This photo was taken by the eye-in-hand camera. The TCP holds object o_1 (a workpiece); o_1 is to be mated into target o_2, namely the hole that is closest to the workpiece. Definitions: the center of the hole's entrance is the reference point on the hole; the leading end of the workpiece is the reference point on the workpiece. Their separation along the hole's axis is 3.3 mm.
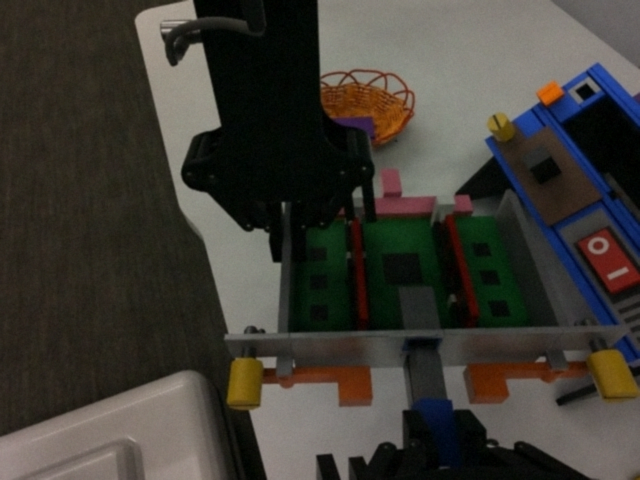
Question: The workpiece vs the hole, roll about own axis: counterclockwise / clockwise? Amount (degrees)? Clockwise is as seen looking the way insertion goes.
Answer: clockwise, 14°
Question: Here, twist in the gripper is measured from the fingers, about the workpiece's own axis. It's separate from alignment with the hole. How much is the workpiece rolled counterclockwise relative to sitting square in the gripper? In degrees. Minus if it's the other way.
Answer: -14
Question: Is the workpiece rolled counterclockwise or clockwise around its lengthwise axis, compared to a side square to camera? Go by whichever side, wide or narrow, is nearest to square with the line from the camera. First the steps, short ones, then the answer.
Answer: Across its leading end, its midline runs from (412, 350) to (434, 352)
Square to the camera, that would run from (411, 352) to (435, 350)
So it's rolled about 26° clockwise
=> clockwise
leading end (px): (423, 351)
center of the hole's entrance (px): (422, 344)
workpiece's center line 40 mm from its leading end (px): (437, 444)
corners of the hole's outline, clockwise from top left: (409, 340), (438, 339), (434, 348), (406, 349)
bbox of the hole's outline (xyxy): [406, 339, 438, 349]
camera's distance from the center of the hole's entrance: 21.4 cm
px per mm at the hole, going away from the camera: 0.9
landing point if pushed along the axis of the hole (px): (422, 345)
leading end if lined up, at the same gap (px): (423, 351)
